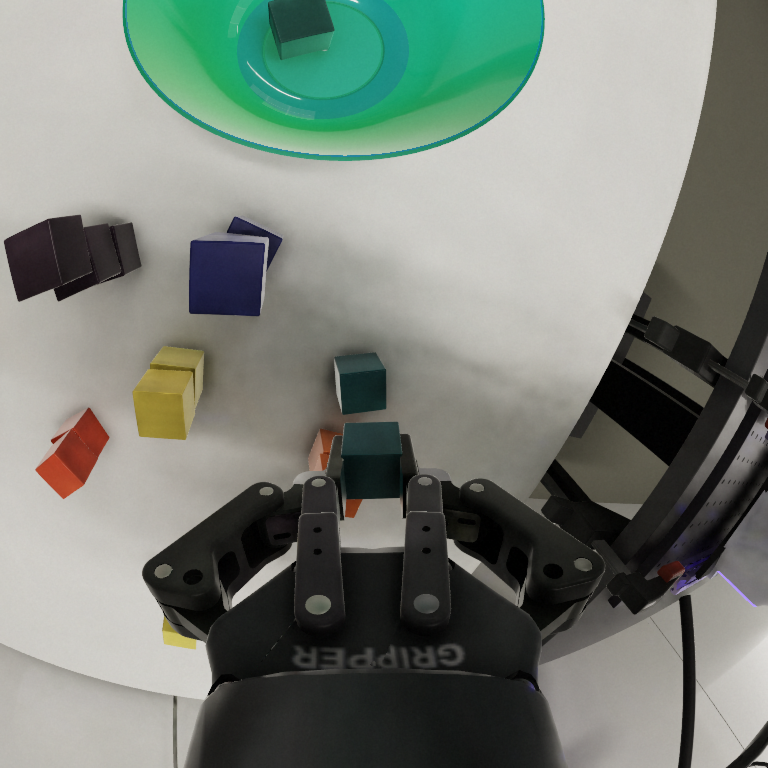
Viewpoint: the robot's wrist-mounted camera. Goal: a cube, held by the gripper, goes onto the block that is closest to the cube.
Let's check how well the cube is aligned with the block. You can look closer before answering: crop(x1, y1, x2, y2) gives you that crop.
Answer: crop(290, 360, 450, 520)
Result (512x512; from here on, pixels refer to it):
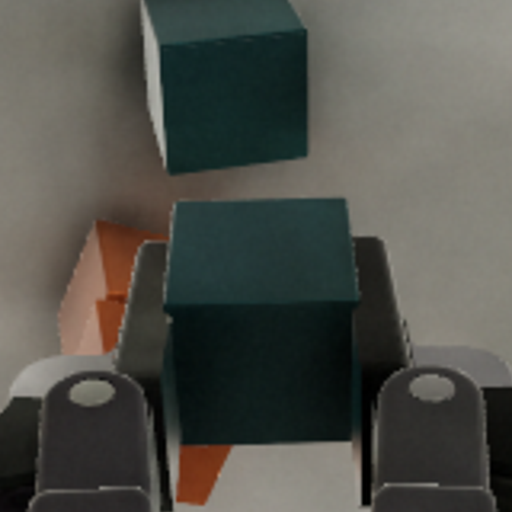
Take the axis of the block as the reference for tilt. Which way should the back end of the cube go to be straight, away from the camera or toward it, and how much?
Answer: Away from the camera, 4 degrees.
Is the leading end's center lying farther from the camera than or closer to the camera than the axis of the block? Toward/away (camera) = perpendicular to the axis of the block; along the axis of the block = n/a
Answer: farther
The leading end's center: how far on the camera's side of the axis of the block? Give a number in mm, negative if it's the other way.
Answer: -8
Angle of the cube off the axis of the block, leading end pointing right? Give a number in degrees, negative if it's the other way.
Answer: 11
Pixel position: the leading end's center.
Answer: (262, 268)
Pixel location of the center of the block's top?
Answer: (236, 105)
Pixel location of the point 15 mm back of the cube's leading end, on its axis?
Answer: (263, 330)
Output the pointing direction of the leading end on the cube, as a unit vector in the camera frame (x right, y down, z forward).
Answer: [-0.03, -0.45, 0.89]
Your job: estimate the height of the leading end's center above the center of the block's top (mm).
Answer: 34
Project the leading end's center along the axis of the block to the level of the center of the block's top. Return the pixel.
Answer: (221, 155)
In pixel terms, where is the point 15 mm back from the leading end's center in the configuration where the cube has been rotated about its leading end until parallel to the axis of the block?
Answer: (285, 329)
